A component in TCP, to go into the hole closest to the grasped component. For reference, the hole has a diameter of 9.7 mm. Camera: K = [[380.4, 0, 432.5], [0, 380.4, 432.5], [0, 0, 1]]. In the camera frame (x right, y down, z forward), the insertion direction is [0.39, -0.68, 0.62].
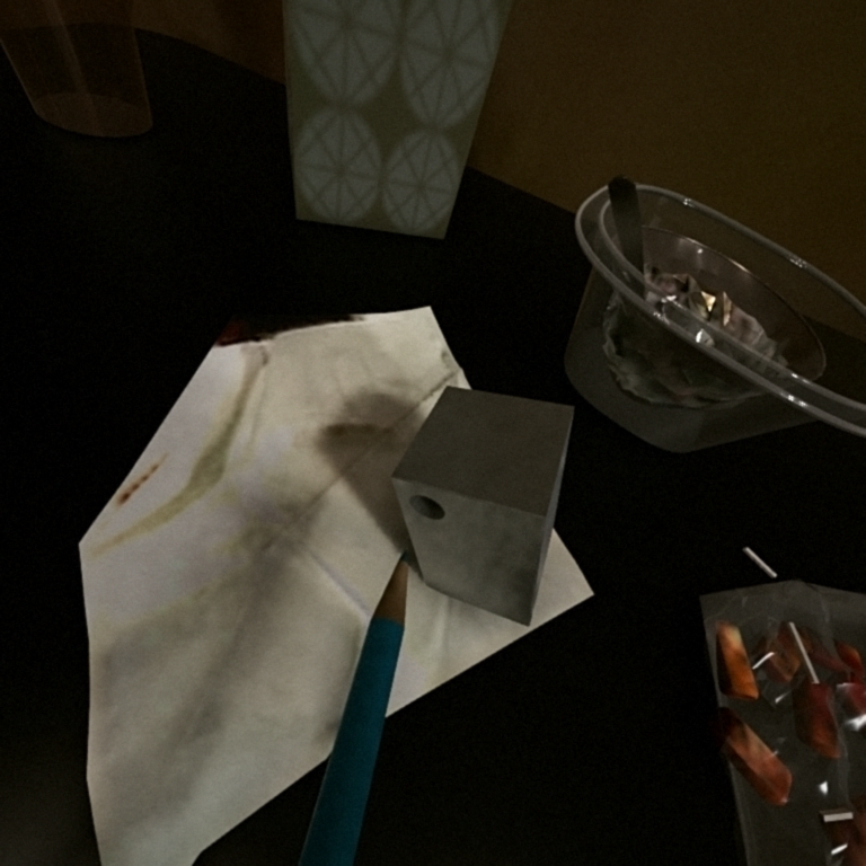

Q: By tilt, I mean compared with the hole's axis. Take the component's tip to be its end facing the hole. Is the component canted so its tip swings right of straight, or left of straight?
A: Left

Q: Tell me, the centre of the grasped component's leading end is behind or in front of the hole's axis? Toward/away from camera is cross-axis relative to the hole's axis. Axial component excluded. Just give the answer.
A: behind

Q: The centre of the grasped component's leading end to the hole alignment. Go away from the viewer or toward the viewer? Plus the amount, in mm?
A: toward, 2.0 mm

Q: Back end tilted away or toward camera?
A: toward

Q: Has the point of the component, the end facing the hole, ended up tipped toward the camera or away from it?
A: Away from it
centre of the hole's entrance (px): [426, 507]
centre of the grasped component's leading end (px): [408, 541]
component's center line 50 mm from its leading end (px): [331, 844]
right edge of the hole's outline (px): [444, 516]
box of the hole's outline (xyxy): [409, 494, 445, 519]
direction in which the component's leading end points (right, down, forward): [0.17, -0.63, 0.76]
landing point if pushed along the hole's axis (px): [424, 510]
